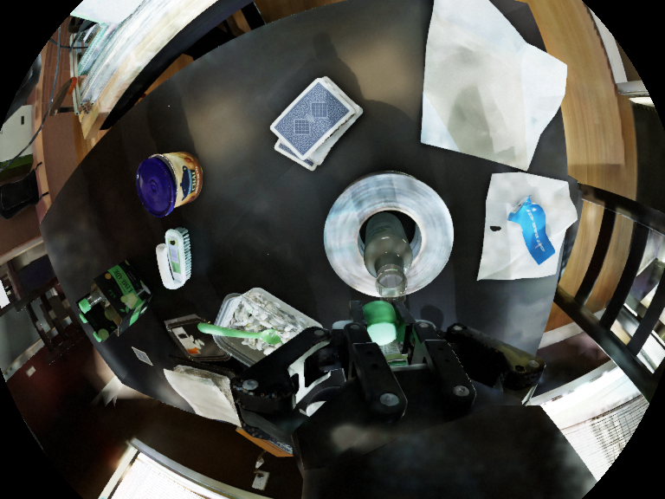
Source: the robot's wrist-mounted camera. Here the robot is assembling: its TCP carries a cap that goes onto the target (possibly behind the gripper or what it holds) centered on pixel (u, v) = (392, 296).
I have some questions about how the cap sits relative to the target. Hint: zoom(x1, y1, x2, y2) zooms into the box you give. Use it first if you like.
zoom(320, 250, 430, 360)
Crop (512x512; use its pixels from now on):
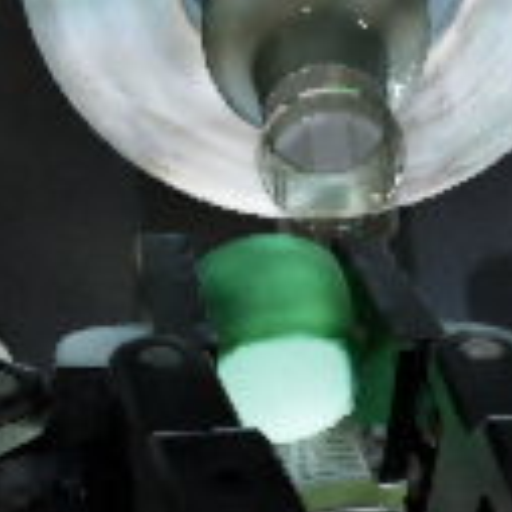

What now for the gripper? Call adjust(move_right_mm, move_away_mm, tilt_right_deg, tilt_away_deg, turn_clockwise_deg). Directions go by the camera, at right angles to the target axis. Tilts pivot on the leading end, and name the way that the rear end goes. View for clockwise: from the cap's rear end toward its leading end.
adjust(12.1, -3.5, -8, -8, 0)
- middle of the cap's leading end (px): (261, 297)
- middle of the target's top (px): (337, 216)
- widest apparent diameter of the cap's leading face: 171 px
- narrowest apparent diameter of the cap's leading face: 119 px
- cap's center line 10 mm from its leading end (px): (270, 346)
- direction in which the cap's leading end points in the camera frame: [0.01, -0.48, 0.88]
